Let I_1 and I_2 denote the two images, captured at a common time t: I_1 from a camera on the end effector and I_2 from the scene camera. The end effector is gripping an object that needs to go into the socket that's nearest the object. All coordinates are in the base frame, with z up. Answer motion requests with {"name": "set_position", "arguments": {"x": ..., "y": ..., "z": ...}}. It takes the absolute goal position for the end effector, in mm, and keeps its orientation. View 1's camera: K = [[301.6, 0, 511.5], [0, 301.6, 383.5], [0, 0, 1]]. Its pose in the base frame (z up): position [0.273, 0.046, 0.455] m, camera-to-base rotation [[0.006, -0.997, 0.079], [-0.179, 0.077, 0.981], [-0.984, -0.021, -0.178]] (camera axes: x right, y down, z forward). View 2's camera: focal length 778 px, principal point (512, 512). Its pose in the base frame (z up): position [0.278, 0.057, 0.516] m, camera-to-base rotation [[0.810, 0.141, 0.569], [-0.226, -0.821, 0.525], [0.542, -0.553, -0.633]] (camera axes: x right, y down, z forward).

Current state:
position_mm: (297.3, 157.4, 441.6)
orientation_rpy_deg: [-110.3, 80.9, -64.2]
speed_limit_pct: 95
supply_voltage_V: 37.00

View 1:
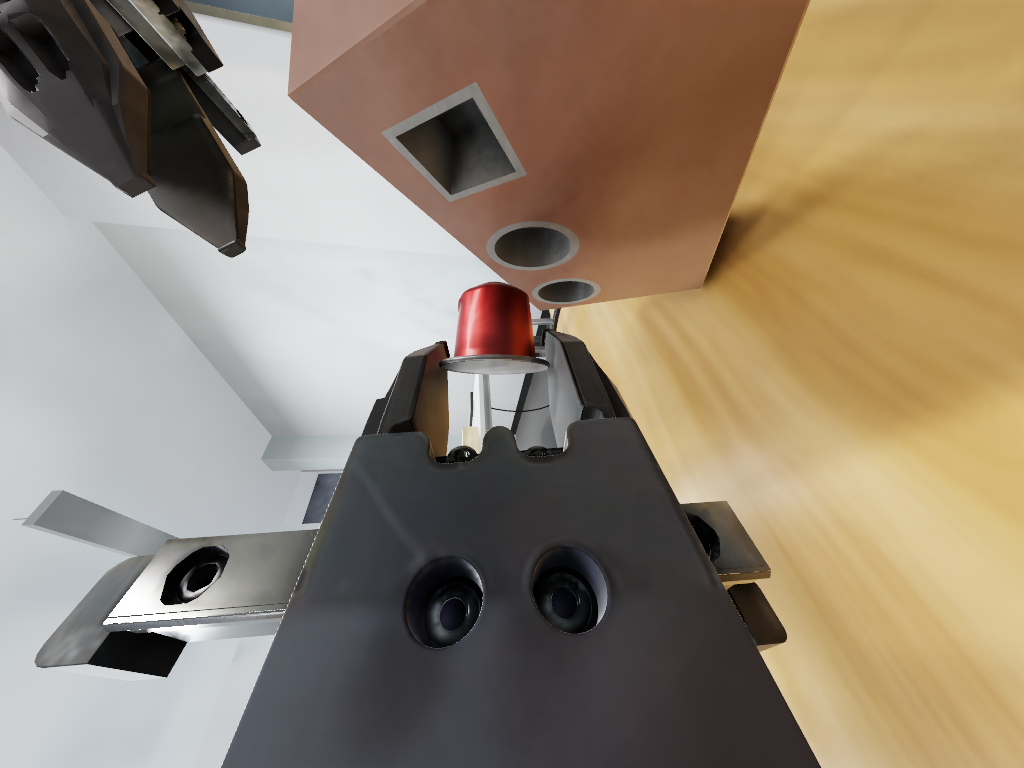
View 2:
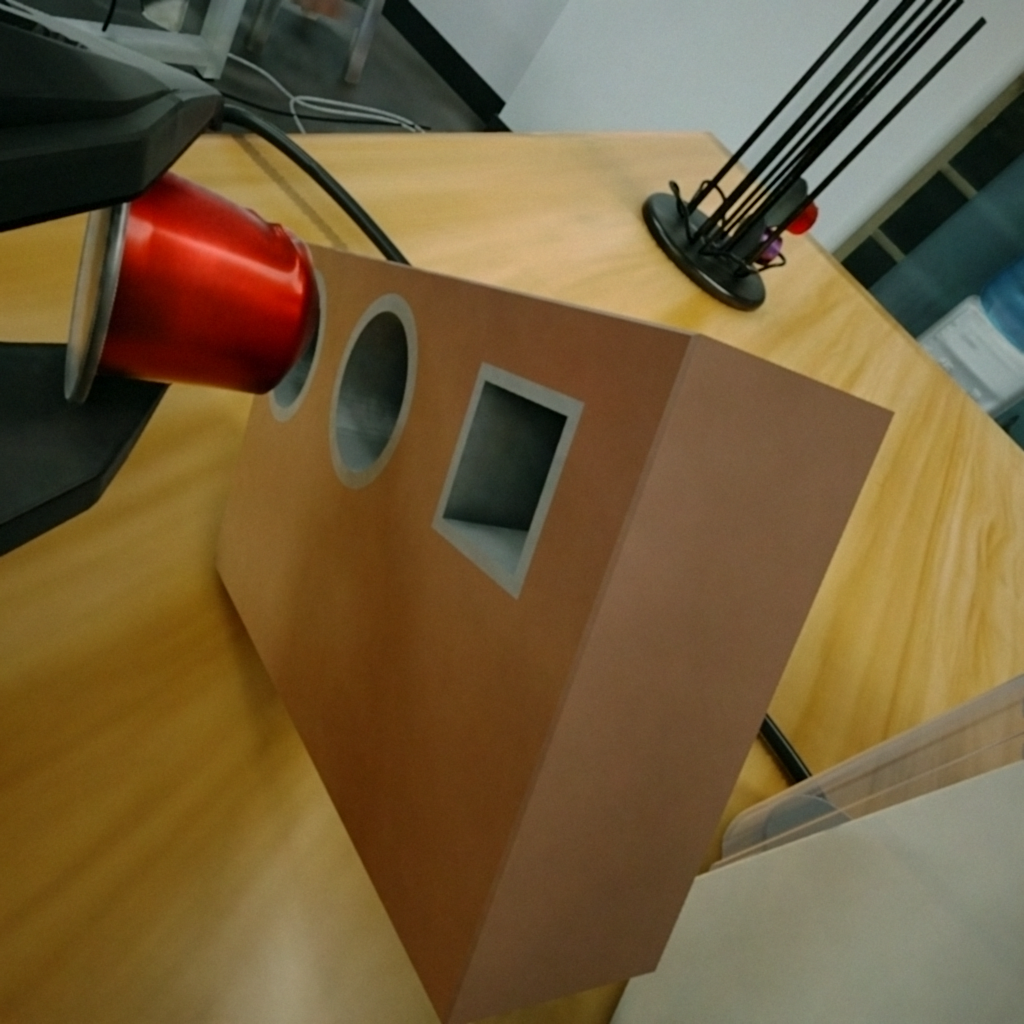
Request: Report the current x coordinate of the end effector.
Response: 297.3
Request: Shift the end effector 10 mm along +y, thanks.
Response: {"name": "set_position", "arguments": {"x": 297.3, "y": 167.4, "z": 441.6}}
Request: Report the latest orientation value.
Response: [-110.3, 80.9, -64.2]
